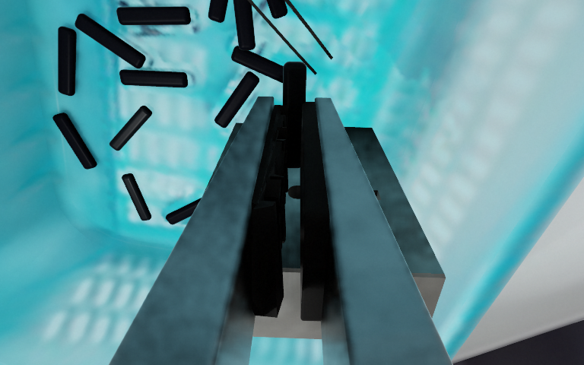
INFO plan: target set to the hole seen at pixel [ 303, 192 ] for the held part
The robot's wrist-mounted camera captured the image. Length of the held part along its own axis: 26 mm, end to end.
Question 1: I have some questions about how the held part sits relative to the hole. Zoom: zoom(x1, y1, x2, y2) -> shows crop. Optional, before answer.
zoom(180, 50, 440, 310)
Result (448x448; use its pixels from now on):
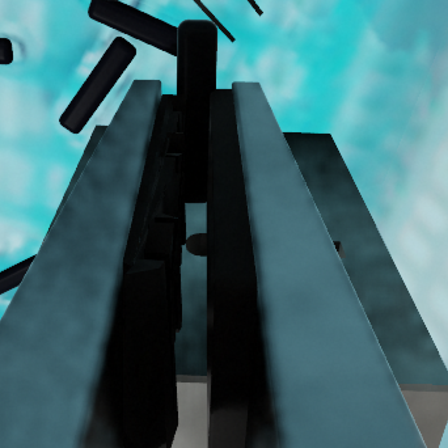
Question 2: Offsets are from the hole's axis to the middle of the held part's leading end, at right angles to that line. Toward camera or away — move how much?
7.2 mm away from the camera.
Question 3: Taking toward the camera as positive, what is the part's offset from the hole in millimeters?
7.2 mm
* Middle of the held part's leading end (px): (194, 201)
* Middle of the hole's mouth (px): (212, 244)
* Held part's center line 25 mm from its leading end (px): (197, 29)
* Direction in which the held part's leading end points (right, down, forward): [-0.02, 0.86, 0.50]
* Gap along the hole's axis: 11.9 mm
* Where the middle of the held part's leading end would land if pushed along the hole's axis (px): (191, 267)
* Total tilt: 0.9°
